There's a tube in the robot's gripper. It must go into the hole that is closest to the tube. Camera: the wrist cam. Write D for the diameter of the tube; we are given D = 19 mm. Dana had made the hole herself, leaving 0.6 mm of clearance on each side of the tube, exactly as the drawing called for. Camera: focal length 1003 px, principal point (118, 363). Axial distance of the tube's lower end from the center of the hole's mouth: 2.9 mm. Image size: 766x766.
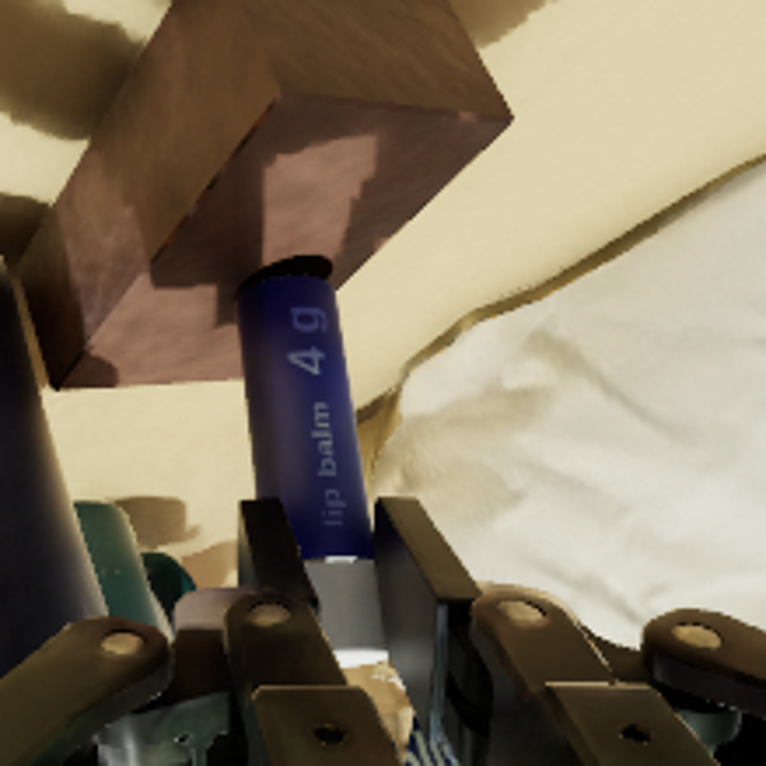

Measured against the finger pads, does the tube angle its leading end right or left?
left
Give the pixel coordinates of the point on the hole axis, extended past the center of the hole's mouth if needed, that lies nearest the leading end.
(287, 297)
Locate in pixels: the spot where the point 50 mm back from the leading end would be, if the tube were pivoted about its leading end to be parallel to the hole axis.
(387, 545)
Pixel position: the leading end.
(285, 297)
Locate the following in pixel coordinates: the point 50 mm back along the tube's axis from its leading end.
(318, 558)
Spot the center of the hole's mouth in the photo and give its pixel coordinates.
(282, 284)
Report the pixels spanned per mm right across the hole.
5.3
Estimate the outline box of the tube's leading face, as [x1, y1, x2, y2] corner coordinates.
[235, 273, 335, 319]
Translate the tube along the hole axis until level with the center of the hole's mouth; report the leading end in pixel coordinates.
(280, 284)
